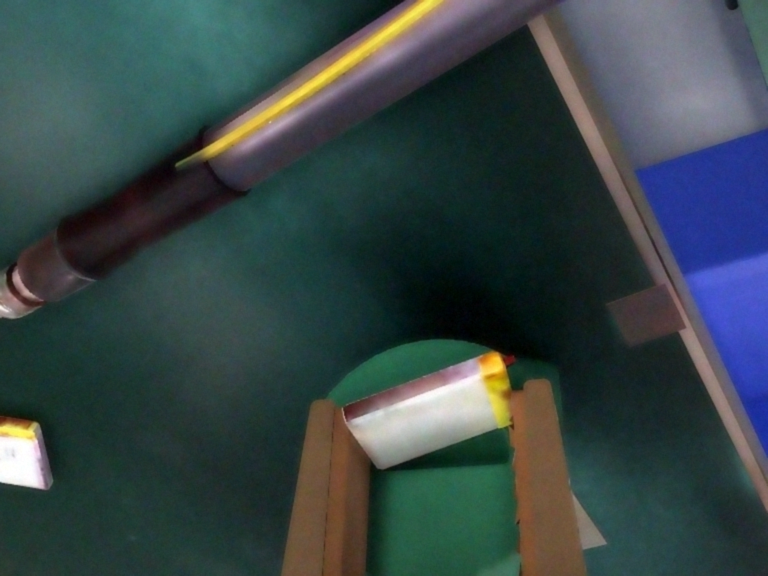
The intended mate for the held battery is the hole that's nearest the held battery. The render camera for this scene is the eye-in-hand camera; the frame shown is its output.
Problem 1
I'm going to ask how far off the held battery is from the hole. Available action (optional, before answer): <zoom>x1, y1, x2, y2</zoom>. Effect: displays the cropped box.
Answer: <zoom>260, 186, 650, 576</zoom>
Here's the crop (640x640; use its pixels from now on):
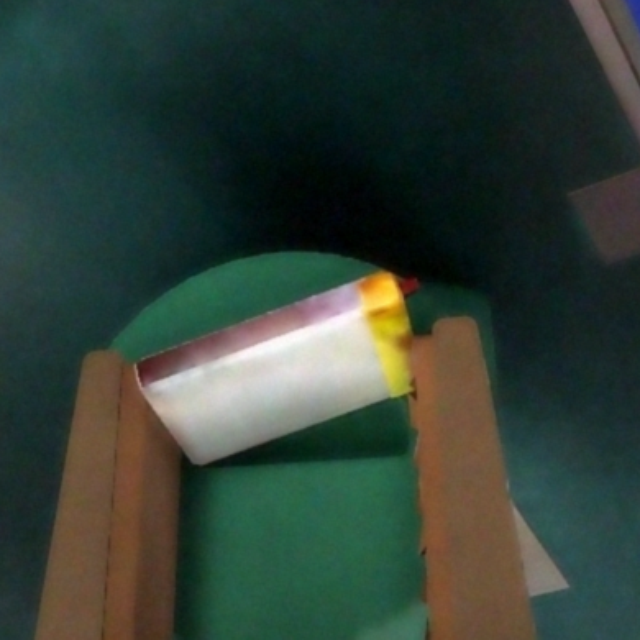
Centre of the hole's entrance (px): [271, 432]
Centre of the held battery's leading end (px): [306, 415]
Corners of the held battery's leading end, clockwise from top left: [187, 441], [415, 358], [428, 389], [196, 473]
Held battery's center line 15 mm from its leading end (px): [276, 350]
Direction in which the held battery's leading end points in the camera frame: [0.26, 0.59, 0.76]
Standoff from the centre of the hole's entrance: 0.5 mm
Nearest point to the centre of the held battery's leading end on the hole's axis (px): [271, 430]
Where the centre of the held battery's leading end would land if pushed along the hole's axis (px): [307, 417]
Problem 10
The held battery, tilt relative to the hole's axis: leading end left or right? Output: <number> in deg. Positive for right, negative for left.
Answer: 1
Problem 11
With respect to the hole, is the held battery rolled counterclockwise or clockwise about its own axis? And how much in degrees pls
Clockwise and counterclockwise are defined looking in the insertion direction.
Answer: 16° counterclockwise
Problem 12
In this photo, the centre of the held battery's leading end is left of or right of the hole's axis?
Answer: Right
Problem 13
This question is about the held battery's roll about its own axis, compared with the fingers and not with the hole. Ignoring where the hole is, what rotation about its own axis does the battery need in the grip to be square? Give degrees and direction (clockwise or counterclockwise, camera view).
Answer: 17° clockwise
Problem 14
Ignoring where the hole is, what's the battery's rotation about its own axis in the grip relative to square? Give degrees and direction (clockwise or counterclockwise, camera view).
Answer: 17° counterclockwise
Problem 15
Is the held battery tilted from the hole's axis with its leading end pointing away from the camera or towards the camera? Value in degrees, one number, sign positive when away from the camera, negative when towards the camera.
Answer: -1
